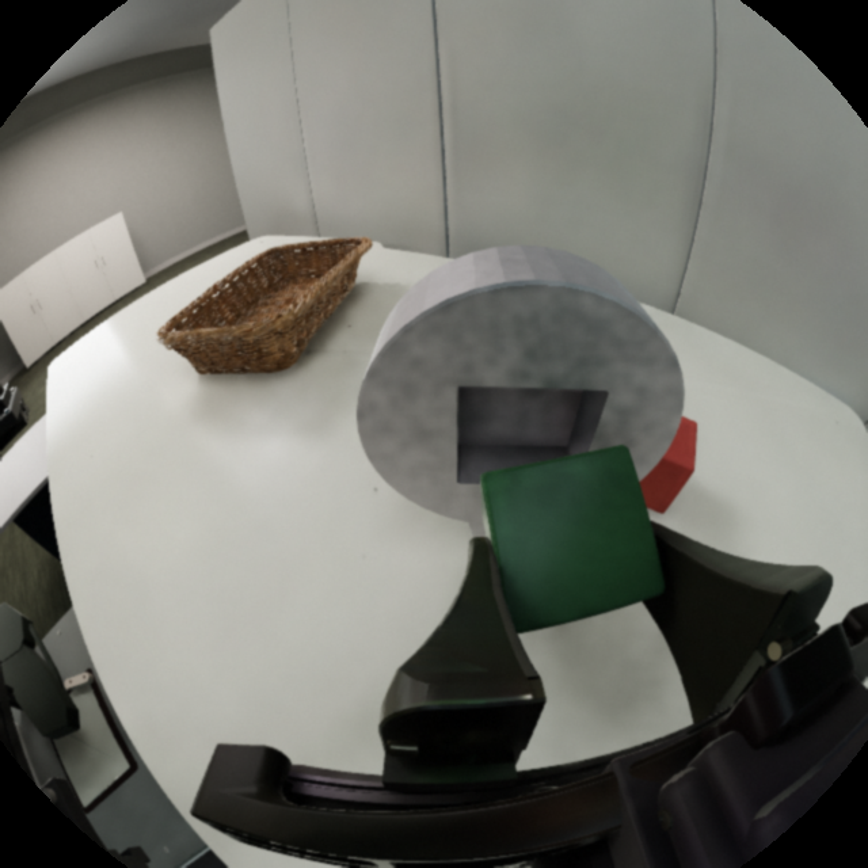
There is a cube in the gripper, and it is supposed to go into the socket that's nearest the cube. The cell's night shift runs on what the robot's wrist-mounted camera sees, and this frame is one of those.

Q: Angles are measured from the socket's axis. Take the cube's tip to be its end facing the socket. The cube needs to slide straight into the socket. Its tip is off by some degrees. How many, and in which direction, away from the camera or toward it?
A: 21 degrees, toward the camera.
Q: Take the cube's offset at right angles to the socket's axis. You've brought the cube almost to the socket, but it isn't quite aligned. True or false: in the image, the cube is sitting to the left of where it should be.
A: False
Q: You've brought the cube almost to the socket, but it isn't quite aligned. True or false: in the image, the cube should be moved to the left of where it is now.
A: True
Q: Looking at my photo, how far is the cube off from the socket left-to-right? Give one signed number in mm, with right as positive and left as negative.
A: +5.3 mm
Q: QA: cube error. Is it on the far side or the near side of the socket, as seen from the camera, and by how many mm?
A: Far side, 8.3 mm
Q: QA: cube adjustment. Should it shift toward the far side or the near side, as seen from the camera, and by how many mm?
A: Near side, 8.3 mm
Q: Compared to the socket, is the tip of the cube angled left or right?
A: Left.
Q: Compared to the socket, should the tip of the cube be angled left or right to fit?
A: Right.
